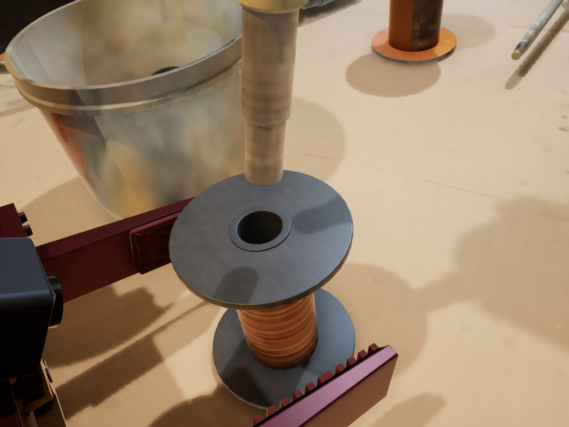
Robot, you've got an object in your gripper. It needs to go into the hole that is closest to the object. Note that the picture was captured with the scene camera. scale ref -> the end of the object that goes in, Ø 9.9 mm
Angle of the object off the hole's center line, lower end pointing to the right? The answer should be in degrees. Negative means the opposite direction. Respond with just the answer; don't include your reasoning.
-10.6
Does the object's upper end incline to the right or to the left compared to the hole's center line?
Right
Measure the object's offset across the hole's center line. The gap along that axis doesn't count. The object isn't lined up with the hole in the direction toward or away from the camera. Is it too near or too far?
Too near
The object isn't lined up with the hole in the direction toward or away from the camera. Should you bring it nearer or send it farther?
Farther
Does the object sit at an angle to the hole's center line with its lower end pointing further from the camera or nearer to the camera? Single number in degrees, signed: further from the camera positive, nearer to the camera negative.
-3.4
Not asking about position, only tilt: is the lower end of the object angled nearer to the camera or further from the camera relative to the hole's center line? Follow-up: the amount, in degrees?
3.4 degrees nearer
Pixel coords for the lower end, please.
(263,177)
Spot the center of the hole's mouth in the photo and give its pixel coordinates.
(259,226)
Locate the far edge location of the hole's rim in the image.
(256,211)
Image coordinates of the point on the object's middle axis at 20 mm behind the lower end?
(266,108)
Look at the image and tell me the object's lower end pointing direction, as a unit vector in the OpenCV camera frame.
[-0.06, 0.77, 0.63]
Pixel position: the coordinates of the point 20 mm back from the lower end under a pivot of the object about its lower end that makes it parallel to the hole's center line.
(251,112)
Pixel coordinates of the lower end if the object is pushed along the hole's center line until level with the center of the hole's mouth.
(273,231)
